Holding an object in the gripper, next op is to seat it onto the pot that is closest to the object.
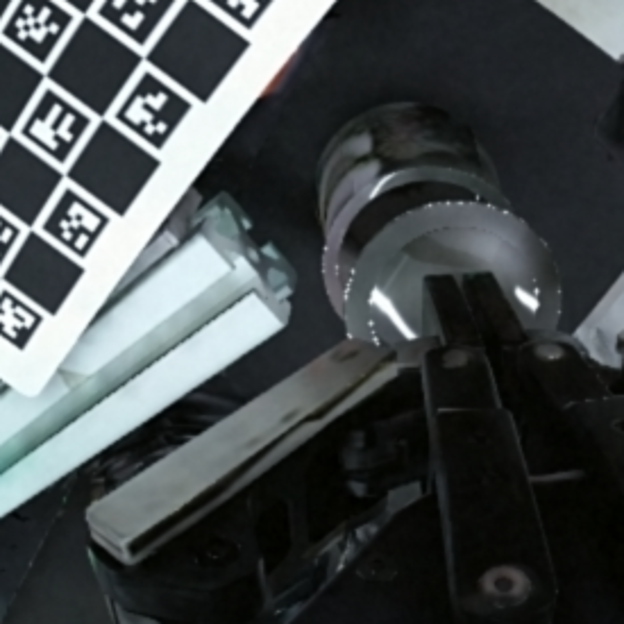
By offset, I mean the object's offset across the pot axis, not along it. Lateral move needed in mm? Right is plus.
-4.2 mm
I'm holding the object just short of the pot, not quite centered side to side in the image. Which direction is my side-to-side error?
Rightward.
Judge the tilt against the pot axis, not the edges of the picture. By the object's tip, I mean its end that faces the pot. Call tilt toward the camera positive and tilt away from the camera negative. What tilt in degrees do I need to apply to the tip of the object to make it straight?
+4°
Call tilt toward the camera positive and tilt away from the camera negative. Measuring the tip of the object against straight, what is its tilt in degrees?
-4°
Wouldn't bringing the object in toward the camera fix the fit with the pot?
Yes
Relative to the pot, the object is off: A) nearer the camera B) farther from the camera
B
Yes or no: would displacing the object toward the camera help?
Yes
